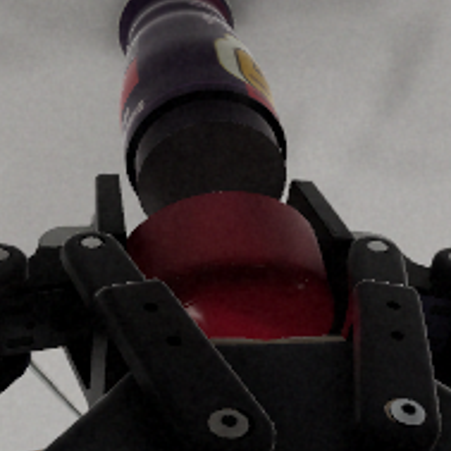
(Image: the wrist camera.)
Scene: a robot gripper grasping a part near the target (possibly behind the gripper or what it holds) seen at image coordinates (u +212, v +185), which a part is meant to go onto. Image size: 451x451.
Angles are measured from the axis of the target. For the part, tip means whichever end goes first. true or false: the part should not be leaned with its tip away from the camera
false
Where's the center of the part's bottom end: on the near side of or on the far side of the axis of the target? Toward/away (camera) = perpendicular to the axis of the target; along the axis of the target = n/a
Far side
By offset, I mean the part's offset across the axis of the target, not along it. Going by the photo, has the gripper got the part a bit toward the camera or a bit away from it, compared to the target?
A bit away from the camera, 3.3 mm.
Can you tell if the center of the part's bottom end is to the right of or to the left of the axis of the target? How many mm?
2.8 mm left
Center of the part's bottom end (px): (217, 268)
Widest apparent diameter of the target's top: 151 px
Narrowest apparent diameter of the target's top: 118 px
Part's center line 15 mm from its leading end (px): (225, 316)
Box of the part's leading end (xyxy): [114, 190, 317, 330]
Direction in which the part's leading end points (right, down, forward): [0.04, -0.65, 0.76]
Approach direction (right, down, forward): [0.05, -0.61, 0.79]
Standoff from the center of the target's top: 28.0 mm
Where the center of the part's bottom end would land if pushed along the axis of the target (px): (204, 196)
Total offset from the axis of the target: 4.4 mm
